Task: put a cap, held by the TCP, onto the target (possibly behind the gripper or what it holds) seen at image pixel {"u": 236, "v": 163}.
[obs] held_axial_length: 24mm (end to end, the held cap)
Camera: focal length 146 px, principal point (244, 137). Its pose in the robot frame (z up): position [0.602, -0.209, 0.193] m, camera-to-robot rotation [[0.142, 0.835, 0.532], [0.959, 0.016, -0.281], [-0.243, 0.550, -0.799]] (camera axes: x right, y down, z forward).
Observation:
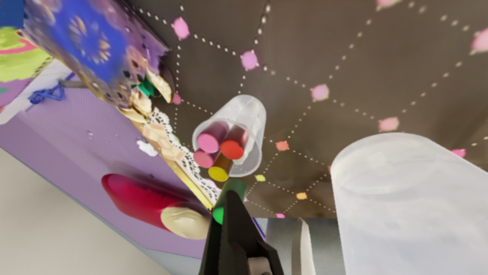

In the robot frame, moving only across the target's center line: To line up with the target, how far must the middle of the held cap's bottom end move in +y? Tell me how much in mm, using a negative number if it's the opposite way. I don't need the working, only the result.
-2.2
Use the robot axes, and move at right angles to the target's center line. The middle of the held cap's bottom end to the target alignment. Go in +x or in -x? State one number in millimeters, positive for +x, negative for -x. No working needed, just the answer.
-9.0
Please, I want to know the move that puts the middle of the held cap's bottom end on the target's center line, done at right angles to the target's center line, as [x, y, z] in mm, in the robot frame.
[-9.0, -2.2, 0.0]
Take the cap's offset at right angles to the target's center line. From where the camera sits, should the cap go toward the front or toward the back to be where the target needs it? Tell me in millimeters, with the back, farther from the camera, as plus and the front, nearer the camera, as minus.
-7.3 mm
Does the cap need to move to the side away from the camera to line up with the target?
No
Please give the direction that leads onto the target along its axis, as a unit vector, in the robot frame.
[0.00, 0.00, -1.00]
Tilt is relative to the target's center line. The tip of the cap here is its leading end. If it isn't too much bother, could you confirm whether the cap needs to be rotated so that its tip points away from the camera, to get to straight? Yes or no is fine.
No
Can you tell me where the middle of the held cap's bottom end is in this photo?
(235, 188)
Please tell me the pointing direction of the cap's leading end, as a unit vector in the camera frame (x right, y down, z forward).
[0.19, -0.37, 0.91]
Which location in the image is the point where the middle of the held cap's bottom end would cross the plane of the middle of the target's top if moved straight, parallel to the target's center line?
(241, 172)
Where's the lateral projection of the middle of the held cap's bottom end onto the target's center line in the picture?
(230, 179)
